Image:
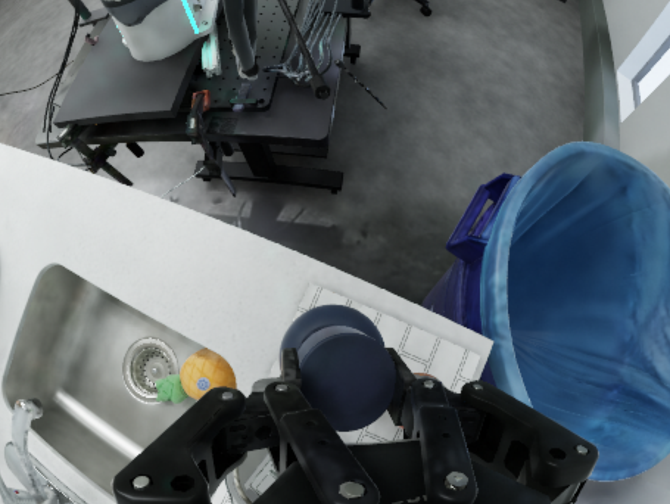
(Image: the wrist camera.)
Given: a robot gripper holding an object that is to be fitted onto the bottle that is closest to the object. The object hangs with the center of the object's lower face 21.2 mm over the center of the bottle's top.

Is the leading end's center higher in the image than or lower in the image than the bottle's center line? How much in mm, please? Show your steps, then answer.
Leading end at (337, 369), bottle at (330, 358)
Gap along the axis ≈ 21.2 mm
Pushed straight on, it lands at (337, 367)
Its miss has a component of 9.4 px down in the image
Scale that way ≈ 1.86 px/mm
Offset = 9.4 / 1.86 = 5.1 mm
=> Lower, 5.1 mm
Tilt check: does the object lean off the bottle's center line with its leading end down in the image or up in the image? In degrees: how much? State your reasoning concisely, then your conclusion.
Leading end at (337, 369)
20 mm back along its center line: (344, 379)
If it were straight, that would be at (337, 371)
The difference has a component of 8.7 px down in the image
At about 2.34 px/mm, that's 8.7 / 2.34 = 3.7 mm
Its rear end leans asin(3.7 / 20) = 11° that way, so its leading end points up in the image
=> Up, 11°
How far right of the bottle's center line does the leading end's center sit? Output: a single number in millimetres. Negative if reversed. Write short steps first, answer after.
Leading end at (337, 369), bottle at (330, 358)
Gap along the axis ≈ 21.2 mm
Pushed straight on, it lands at (337, 367)
Its miss has a component of 7.0 px right
Scale that way ≈ 1.86 px/mm
Offset = 7.0 / 1.86 = 3.8 mm
=> 3.8
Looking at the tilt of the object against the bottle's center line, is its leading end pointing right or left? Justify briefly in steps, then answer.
Leading end at (337, 369)
20 mm back along its center line: (344, 379)
If it were straight, that would be at (337, 371)
The difference has a component of 7.4 px right
At about 2.34 px/mm, that's 7.4 / 2.34 = 3.2 mm
Its rear end leans asin(3.2 / 20) = 9° that way, so its leading end points left
=> Left
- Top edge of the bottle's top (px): (330, 324)
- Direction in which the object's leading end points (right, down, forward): [-0.01, -0.05, 1.00]
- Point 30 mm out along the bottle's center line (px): (329, 359)
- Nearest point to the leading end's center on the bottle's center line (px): (329, 358)
